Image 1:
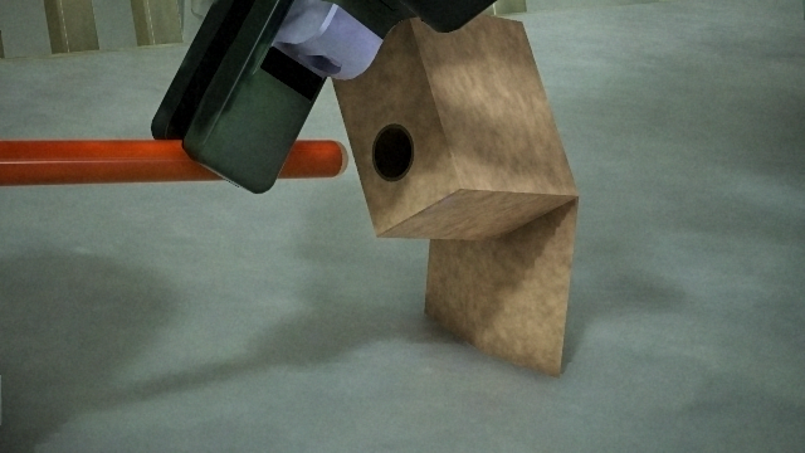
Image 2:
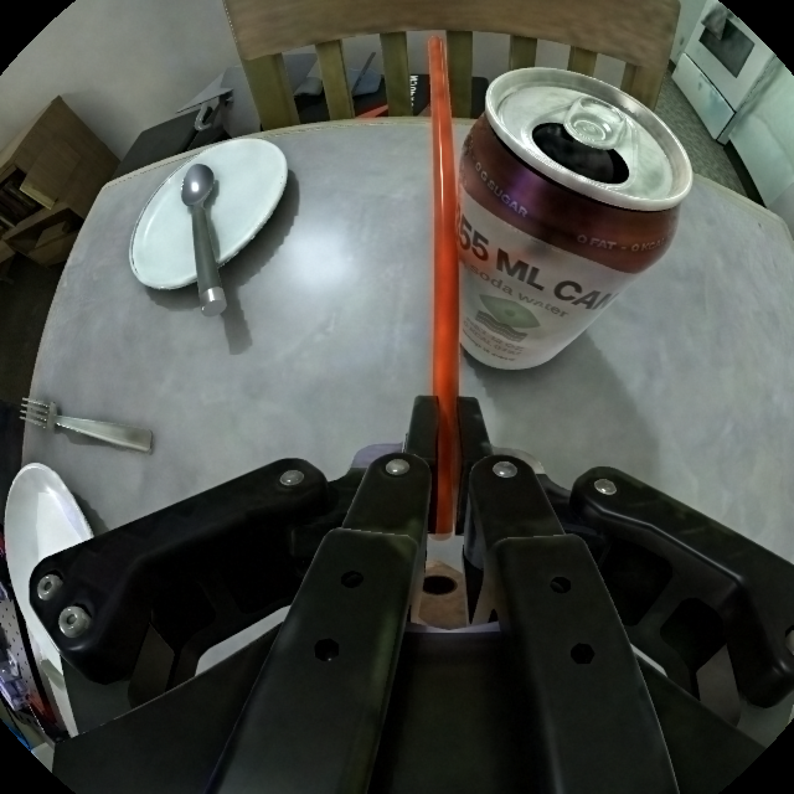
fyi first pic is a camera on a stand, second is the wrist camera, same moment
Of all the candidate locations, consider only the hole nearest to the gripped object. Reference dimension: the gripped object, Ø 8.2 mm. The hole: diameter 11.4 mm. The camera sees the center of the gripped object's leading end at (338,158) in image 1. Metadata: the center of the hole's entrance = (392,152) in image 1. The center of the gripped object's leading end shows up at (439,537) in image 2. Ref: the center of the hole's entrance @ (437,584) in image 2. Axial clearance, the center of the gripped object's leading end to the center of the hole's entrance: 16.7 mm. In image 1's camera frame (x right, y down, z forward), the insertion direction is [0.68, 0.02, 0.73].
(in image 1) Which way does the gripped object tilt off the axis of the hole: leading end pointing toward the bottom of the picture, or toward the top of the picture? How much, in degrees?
up, 4 degrees
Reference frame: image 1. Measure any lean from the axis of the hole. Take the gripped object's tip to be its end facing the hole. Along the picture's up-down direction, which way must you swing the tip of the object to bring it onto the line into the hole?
Downward
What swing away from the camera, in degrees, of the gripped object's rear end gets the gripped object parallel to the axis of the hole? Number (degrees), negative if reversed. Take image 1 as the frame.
-1
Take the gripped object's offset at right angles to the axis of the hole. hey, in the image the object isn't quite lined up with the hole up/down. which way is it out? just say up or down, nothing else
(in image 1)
down
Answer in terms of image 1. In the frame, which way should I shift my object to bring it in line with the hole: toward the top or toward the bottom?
top
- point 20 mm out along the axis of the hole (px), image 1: (329,147)
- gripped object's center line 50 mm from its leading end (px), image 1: (149,161)
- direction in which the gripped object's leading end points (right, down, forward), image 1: [0.70, -0.04, 0.71]
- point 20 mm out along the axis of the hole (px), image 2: (440,530)
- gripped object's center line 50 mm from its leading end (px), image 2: (445,379)
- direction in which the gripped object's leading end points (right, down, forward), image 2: [-0.03, 1.00, -0.04]
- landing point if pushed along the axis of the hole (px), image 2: (437,581)
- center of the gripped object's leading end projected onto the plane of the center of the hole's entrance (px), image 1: (390,162)
